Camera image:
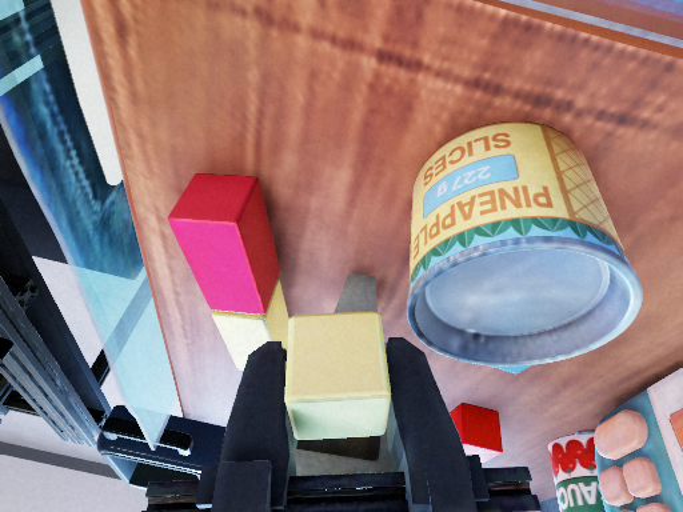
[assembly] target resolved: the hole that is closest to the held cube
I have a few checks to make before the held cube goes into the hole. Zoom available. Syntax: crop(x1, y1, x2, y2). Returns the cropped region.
crop(250, 262, 500, 512)
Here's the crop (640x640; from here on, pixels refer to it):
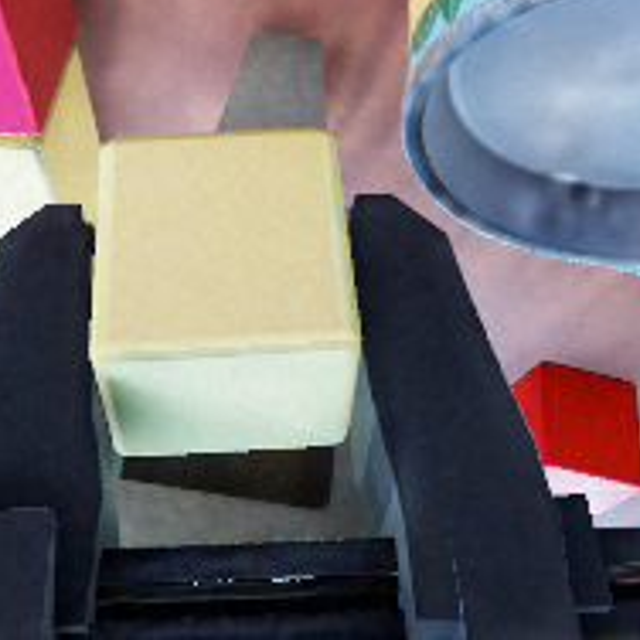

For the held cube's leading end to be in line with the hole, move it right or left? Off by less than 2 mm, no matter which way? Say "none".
none

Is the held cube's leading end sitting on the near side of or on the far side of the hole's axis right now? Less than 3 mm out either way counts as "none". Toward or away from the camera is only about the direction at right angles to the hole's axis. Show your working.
Leading end at (226, 343), hole at (230, 379)
Gap along the axis ≈ 23.3 mm
Pushed straight in, it lands at (233, 408)
Its miss has a component of 29.7 px to the near side
Scale that way ≈ 6.49 px/mm
Offset = 29.7 / 6.49 = 4.6 mm
Answer: Near side

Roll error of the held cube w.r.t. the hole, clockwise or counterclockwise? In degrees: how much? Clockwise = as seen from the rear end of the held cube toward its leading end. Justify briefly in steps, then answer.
Across its leading end, its midline runs from (119, 349) to (334, 338)
Matched to the hole, that would run from (122, 328) to (334, 359)
So it's rolled about 12° counterclockwise
Answer: 12 degrees counterclockwise

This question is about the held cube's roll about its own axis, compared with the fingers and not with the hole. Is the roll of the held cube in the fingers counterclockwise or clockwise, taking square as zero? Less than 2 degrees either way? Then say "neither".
neither

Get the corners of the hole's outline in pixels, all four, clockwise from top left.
(146, 266), (349, 293), (329, 512), (96, 475)

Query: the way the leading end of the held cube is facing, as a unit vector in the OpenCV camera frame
[0.02, 0.69, 0.72]

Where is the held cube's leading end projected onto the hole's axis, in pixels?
(222, 312)

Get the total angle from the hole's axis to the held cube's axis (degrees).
2
